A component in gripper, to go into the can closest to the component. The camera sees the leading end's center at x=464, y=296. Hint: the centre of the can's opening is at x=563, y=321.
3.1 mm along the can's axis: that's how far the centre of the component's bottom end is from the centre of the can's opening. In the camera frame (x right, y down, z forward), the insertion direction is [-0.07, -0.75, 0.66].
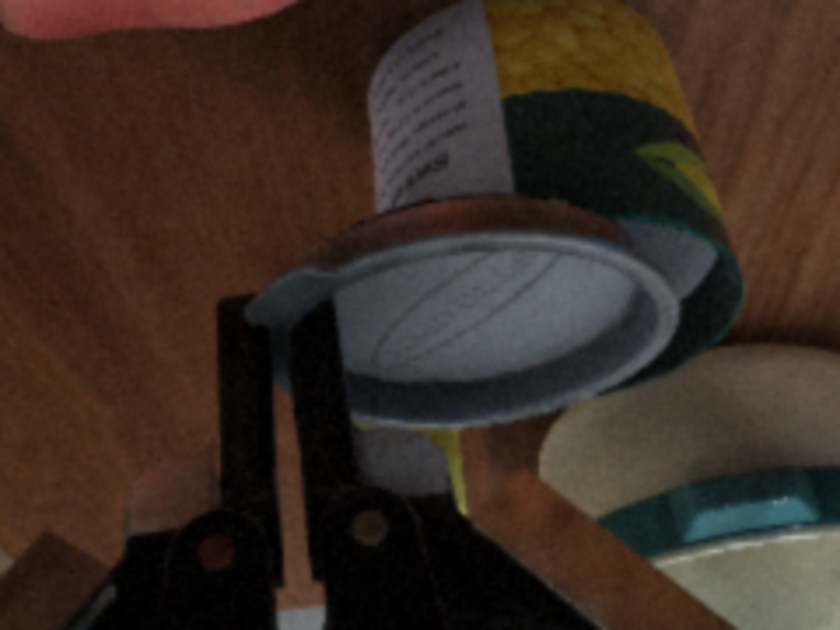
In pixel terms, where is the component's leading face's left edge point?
x=284, y=323
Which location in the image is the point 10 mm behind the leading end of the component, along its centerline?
x=471, y=351
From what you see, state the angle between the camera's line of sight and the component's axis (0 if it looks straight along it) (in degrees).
60°
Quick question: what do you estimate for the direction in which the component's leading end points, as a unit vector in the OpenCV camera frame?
[-0.08, -0.76, 0.64]
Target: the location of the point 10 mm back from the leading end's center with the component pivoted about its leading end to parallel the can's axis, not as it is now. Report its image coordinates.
x=470, y=351
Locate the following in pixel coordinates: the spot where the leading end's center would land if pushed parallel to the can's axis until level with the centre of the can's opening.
x=462, y=280
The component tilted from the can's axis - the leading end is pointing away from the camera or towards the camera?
towards
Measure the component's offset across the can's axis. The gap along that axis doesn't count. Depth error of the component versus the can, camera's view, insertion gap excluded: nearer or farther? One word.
nearer
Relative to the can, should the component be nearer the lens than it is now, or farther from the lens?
Farther
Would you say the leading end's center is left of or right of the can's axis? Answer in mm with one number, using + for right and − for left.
-16.2
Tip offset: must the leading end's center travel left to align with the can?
no
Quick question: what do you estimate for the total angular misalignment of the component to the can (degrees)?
2°
